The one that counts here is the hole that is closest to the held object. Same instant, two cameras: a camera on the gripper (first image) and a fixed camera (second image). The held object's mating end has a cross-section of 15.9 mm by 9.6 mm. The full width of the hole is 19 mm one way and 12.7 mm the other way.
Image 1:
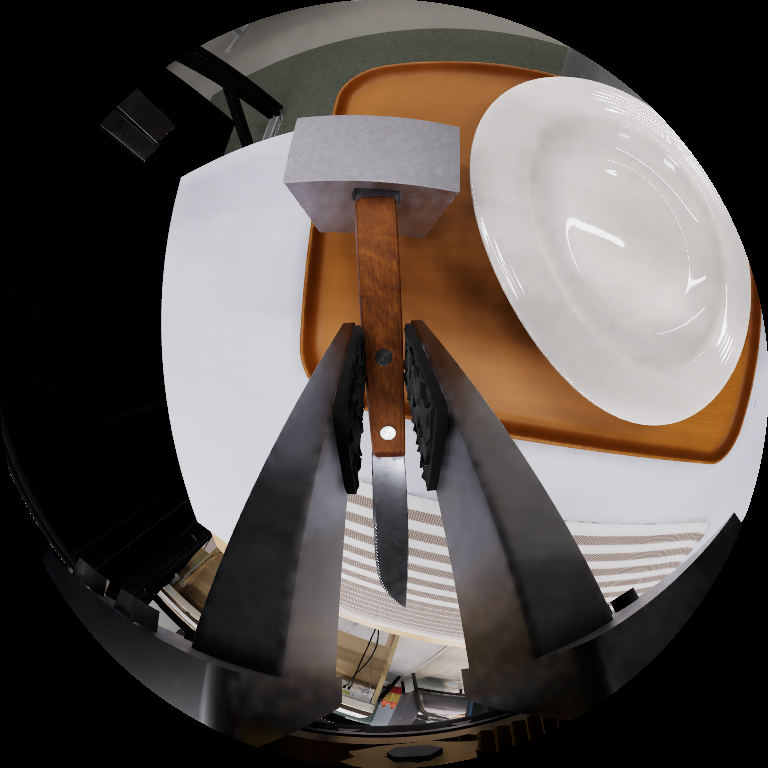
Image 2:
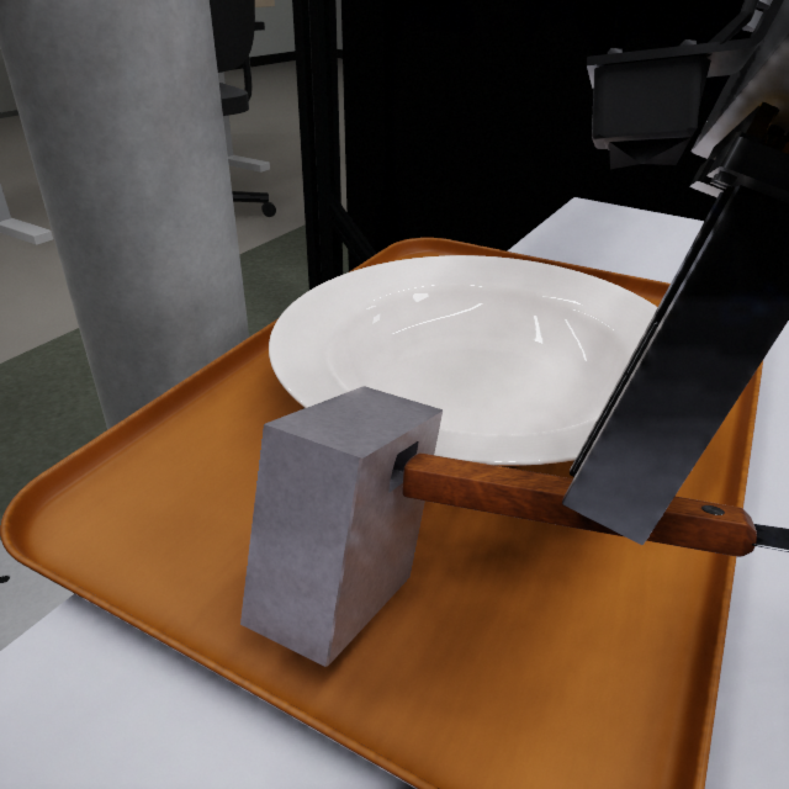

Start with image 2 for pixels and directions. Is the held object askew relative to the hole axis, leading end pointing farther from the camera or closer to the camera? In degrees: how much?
4° closer
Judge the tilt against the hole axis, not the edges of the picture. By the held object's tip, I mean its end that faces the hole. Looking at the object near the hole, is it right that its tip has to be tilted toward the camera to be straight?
No
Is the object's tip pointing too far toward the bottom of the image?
Yes
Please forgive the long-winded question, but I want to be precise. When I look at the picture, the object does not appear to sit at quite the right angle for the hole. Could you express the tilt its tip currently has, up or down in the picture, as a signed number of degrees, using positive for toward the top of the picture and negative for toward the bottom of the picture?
-9°
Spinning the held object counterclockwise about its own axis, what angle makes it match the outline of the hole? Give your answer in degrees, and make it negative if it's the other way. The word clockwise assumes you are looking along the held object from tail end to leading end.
-2
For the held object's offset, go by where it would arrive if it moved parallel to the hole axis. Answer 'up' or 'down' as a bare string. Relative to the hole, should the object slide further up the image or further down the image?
up
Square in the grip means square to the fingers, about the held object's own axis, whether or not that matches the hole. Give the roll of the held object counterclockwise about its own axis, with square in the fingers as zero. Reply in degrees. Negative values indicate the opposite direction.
1
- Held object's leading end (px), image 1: (374, 201)
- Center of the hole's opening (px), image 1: (376, 195)
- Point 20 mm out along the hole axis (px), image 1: (371, 243)
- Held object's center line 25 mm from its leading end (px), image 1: (377, 259)
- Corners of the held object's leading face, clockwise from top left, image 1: (353, 196), (394, 194), (393, 205), (355, 208)
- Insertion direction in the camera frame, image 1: [0.07, -0.96, -0.27]
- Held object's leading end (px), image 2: (406, 473)
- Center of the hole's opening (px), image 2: (403, 466)
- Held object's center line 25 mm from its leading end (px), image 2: (485, 487)
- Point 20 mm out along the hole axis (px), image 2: (462, 486)
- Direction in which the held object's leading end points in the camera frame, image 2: [-0.95, -0.13, 0.29]
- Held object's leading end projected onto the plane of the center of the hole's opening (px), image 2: (402, 472)
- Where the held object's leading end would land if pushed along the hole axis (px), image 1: (374, 197)
